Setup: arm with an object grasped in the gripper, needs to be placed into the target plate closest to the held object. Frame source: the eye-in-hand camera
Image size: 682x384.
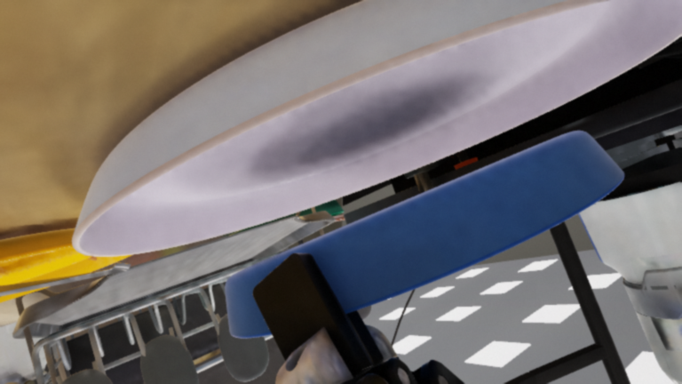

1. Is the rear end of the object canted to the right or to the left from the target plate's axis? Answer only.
right

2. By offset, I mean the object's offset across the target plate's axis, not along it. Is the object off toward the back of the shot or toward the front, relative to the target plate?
Toward the back

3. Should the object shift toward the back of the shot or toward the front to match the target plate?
Toward the front

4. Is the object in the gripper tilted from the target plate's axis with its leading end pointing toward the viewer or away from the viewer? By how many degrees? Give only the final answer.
toward, 1°

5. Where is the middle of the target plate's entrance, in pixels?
(378, 160)

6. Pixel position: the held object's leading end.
(394, 205)

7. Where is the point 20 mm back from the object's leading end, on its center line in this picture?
(410, 242)

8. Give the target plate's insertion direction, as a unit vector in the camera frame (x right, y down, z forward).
[-0.34, -0.94, 0.08]

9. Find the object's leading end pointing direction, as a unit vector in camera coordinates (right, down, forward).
[-0.39, -0.92, 0.07]
